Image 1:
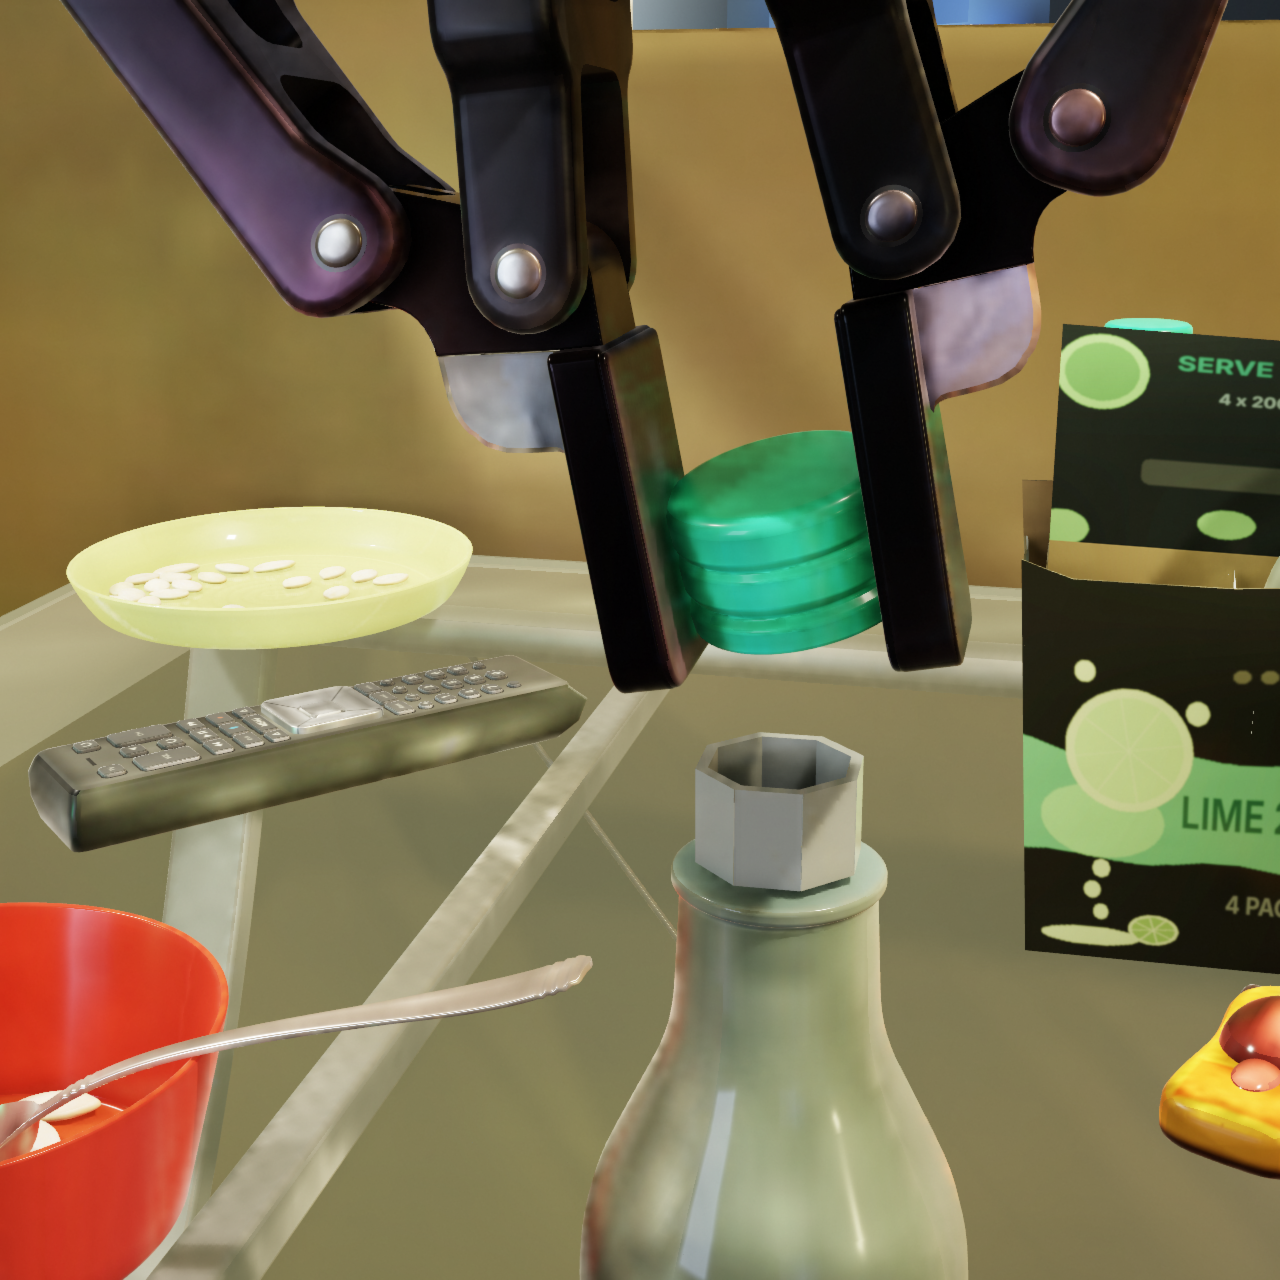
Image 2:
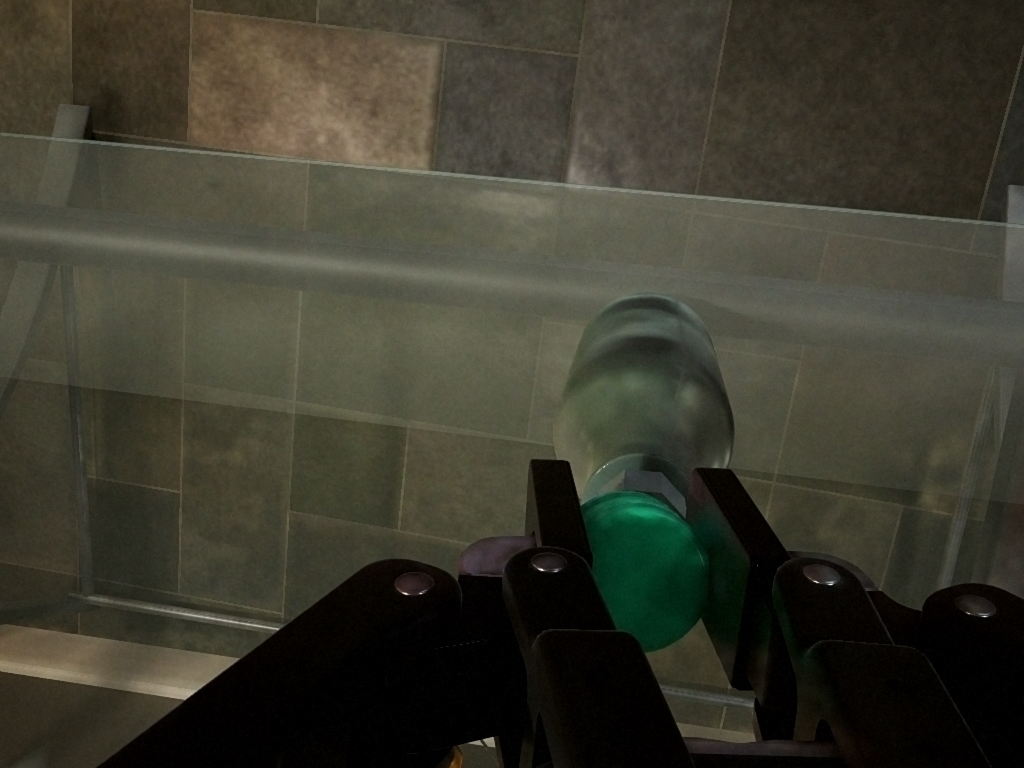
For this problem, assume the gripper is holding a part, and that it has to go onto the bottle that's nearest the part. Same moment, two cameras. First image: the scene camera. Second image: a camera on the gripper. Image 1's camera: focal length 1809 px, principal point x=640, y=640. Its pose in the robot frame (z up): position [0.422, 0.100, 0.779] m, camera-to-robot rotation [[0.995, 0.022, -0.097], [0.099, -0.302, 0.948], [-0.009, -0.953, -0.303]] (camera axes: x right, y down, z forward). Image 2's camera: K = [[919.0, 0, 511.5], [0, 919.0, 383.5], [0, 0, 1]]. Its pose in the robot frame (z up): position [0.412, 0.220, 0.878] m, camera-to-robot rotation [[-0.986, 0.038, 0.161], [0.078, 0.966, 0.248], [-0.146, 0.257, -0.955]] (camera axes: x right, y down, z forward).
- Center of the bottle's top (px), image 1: x=780, y=761
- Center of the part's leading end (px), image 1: x=805, y=599
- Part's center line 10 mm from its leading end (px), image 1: x=785, y=519
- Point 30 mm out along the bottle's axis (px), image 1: x=784, y=513
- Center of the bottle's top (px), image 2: x=638, y=534
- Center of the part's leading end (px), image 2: x=622, y=558
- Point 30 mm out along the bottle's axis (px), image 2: x=636, y=604
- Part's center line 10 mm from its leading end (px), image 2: x=633, y=573
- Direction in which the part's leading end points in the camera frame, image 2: [-0.07, -0.08, 0.99]
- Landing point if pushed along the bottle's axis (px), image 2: x=625, y=513
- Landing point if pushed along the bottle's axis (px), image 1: x=801, y=777
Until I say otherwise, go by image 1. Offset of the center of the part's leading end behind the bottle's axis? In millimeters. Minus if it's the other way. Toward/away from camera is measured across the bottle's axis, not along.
-4.8
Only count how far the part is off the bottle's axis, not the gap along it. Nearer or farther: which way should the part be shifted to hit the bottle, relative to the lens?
Farther
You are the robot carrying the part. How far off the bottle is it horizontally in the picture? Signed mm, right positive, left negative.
+2.5 mm
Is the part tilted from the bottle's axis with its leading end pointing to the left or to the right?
Right
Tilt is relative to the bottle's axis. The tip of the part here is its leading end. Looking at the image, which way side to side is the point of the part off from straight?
Right
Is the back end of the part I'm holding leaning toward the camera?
Yes.
